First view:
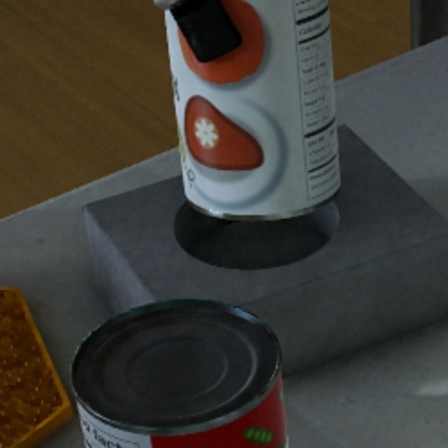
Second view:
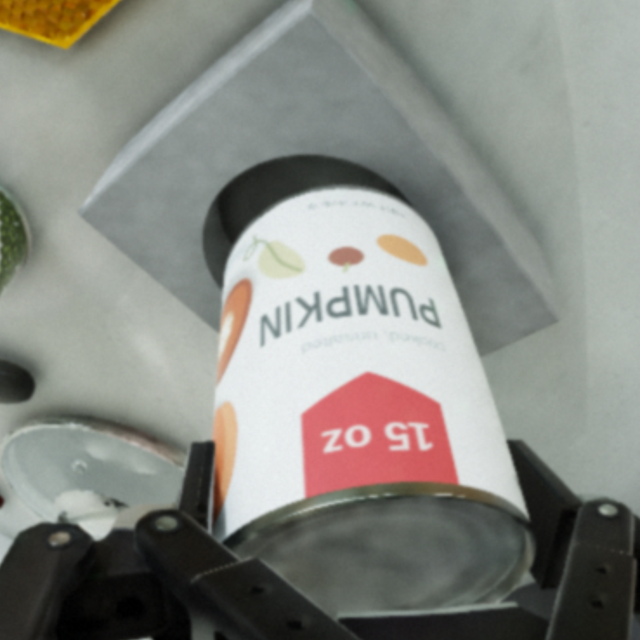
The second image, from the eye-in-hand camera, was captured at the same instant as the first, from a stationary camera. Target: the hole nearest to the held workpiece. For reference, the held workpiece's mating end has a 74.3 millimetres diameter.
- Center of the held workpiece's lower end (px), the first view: (263, 192)
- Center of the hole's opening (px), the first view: (256, 220)
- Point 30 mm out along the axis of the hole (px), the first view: (250, 166)
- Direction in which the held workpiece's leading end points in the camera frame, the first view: [0.05, 0.89, 0.45]
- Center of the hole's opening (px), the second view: (312, 254)
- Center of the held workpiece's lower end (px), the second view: (333, 280)
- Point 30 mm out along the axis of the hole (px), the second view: (301, 311)
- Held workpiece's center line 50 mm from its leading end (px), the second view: (349, 387)
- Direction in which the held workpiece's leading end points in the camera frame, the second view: [-0.01, -0.68, 0.74]
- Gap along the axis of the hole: 10.8 mm
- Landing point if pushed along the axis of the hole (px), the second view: (336, 260)
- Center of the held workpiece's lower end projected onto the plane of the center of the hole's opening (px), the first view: (265, 211)
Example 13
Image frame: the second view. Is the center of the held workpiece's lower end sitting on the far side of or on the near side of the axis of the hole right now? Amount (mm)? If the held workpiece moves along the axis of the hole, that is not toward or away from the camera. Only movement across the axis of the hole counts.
Far side, 1.0 mm
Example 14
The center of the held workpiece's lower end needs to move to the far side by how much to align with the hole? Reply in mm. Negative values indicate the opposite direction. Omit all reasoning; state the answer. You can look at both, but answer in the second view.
-1.0
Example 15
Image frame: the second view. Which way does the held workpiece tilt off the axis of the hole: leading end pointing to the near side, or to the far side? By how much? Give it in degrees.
Far side, 4 degrees
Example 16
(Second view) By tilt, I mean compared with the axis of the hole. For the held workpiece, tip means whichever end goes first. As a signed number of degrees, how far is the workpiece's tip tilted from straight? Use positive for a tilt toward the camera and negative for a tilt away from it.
-4°
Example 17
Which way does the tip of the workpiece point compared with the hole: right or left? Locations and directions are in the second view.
Left
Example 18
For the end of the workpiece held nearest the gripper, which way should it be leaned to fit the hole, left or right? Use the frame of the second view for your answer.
left
